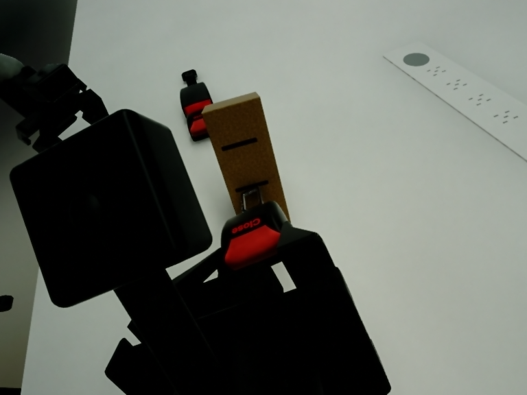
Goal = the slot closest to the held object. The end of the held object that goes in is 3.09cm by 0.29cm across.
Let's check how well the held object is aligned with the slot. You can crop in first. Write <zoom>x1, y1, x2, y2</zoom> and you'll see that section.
<zoom>170, 140, 300, 270</zoom>
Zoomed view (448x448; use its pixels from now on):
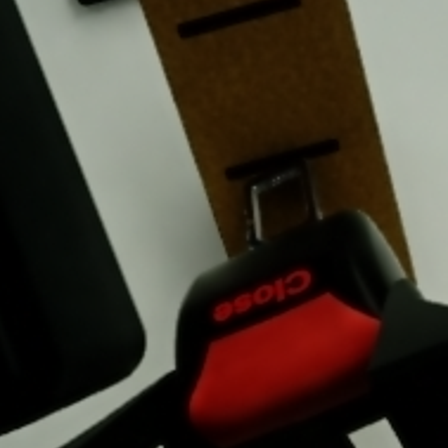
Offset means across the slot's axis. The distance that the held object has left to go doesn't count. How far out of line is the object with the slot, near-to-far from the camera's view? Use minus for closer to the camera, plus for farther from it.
+2 mm
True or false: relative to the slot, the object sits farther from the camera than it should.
True
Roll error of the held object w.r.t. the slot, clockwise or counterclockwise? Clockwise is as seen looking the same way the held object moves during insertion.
counterclockwise
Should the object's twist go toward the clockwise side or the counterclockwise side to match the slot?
clockwise
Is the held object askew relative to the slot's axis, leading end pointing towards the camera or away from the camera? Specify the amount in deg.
towards, 10°
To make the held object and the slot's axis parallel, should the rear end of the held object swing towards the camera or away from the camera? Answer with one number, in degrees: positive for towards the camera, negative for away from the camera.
10
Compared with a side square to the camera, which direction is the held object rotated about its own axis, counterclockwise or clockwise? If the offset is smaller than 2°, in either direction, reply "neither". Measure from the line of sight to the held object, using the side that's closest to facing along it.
counterclockwise
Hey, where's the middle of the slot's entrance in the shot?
(282, 159)
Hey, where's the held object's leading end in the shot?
(276, 170)
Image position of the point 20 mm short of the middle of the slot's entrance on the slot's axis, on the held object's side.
(288, 190)
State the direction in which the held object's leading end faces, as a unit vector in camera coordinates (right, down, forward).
[-0.12, -0.58, 0.80]
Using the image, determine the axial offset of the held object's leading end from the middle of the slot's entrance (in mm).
3 mm
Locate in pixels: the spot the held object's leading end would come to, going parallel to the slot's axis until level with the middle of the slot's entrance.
(275, 166)
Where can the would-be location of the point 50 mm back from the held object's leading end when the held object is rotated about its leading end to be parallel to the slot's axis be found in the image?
(291, 259)
